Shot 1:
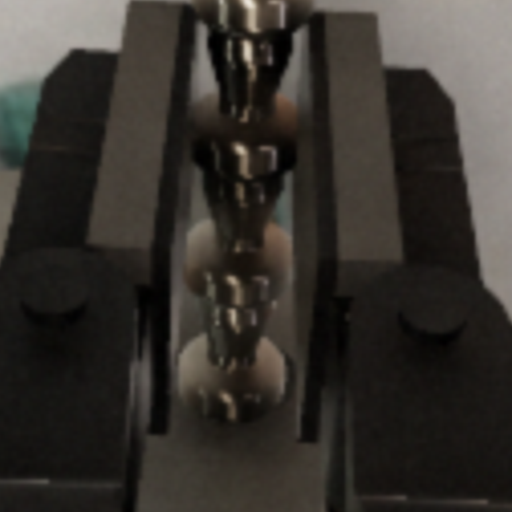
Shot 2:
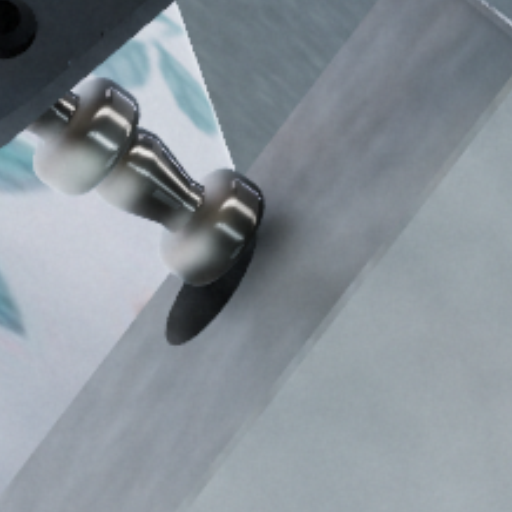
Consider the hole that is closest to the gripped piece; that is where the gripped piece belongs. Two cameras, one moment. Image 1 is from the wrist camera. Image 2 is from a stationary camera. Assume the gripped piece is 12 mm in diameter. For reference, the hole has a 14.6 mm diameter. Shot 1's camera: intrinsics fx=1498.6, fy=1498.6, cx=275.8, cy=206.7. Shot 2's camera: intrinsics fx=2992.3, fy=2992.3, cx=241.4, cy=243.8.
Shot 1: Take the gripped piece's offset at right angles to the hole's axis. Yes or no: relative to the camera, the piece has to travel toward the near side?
No
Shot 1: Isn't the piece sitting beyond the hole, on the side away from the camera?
No
